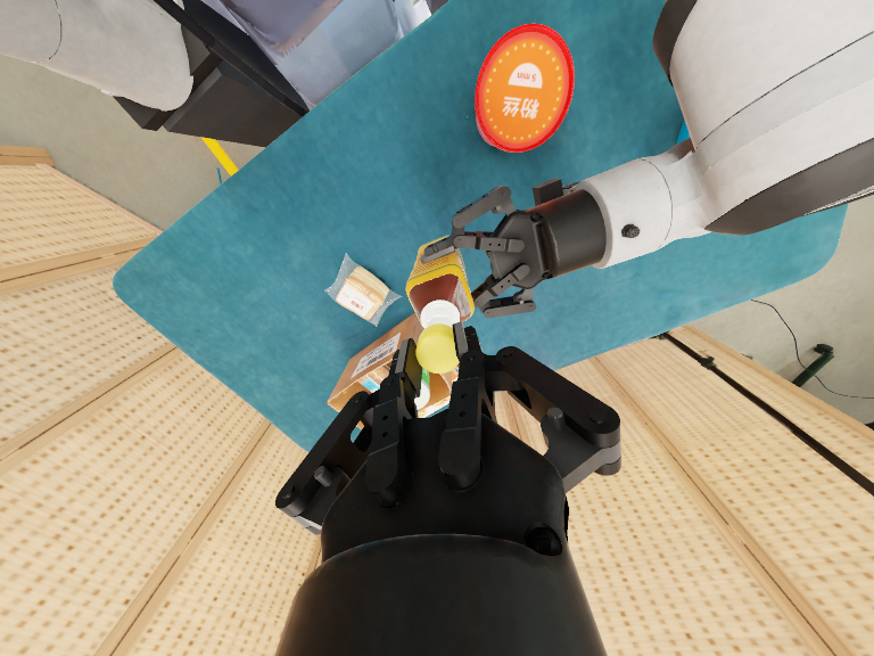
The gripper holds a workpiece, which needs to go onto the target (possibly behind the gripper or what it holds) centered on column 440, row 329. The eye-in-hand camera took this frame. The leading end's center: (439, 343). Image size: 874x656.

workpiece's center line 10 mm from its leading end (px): (439, 349)
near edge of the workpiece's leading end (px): (440, 323)
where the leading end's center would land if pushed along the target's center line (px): (440, 331)
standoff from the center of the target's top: 17 mm
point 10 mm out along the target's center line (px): (439, 335)
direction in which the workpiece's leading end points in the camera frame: [0.07, -0.37, 0.93]
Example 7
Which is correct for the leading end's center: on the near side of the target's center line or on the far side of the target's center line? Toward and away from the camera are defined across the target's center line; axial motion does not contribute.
far side
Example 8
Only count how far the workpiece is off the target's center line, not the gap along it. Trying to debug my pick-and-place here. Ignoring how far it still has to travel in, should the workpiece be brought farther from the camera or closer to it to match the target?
Closer
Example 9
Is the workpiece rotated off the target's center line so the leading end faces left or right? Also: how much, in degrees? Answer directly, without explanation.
3.2° right
